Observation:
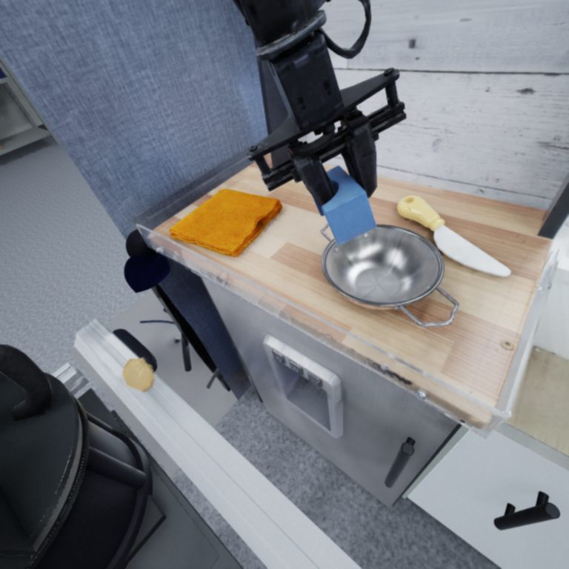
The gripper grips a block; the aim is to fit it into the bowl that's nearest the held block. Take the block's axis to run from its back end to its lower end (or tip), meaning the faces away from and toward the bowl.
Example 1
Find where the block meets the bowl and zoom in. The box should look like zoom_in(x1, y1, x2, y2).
zoom_in(219, 60, 569, 410)
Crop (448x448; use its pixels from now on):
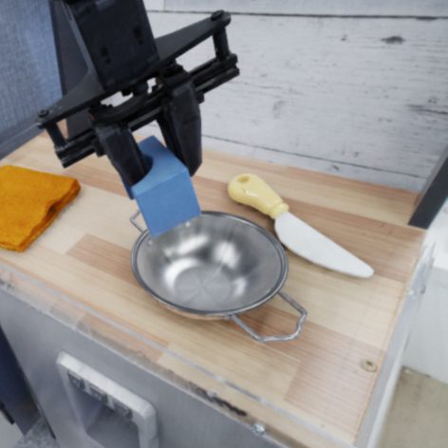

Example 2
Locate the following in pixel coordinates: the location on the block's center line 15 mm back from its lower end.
(153, 183)

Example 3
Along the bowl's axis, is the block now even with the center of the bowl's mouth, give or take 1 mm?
No

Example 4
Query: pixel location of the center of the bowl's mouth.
(205, 256)

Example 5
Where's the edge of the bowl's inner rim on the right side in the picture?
(282, 259)

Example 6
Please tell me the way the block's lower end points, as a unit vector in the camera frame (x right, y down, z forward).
[0.44, 0.68, 0.59]

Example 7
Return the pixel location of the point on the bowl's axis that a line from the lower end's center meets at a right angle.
(211, 210)

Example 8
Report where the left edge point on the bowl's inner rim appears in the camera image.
(136, 254)

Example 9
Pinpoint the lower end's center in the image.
(161, 204)

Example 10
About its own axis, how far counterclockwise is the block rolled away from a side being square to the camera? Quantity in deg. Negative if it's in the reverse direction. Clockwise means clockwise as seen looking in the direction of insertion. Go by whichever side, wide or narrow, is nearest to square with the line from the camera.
+6

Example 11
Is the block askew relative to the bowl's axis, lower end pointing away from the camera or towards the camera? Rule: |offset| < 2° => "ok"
ok

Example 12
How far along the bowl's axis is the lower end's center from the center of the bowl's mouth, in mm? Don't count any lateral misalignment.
37 mm

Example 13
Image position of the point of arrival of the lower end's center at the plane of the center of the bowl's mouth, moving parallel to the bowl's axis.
(161, 248)

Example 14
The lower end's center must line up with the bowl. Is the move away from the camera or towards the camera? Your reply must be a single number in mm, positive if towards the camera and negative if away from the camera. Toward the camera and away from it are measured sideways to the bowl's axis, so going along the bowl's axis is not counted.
+6

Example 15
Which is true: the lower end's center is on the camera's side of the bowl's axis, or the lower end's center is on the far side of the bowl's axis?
Far side
